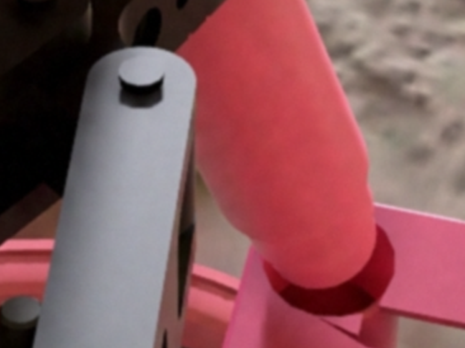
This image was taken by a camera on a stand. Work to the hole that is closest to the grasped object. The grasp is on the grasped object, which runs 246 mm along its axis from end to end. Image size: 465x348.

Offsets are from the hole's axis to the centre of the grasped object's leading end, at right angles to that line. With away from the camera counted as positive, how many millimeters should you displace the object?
-0.9 mm

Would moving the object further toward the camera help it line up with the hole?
Yes

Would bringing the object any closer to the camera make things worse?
No

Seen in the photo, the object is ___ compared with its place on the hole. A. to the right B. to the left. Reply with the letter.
B

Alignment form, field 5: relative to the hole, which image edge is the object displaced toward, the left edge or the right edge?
Left edge

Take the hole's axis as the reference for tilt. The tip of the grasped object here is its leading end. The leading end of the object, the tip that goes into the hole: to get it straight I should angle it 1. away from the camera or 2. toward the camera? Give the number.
2

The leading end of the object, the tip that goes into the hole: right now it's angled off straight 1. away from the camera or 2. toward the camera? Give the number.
1

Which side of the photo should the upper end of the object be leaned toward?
The right.
